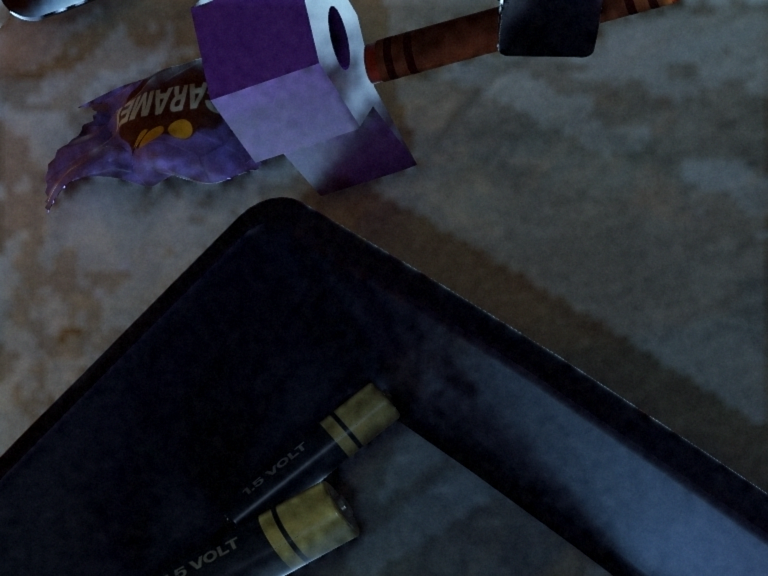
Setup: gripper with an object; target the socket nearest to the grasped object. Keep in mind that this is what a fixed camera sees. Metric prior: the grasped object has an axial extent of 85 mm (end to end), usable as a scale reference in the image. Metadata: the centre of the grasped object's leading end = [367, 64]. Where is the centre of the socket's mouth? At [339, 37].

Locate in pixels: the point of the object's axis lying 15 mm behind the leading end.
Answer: [428, 47]
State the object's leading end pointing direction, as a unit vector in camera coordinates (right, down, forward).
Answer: [-0.95, 0.23, 0.23]
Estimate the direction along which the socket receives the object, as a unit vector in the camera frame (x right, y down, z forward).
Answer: [-0.92, 0.27, 0.29]
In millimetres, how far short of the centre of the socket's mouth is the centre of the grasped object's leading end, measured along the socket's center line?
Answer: 1.8 mm
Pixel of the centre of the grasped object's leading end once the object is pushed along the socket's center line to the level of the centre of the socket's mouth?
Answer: [360, 67]
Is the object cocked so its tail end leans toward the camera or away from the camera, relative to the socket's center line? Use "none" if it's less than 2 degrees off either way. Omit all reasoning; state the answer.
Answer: Away
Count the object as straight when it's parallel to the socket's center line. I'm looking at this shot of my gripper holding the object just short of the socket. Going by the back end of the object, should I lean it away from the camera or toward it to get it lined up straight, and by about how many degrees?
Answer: Toward the camera, 3°
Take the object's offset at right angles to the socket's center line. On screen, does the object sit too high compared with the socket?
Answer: No
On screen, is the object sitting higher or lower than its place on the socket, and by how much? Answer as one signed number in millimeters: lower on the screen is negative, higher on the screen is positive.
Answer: -8.0 mm
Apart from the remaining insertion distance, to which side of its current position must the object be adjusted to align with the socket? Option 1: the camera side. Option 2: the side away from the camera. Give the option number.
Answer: 1
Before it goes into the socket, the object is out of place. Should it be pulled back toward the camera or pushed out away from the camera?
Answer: Pulled back
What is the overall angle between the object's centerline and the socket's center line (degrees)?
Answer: 5 degrees
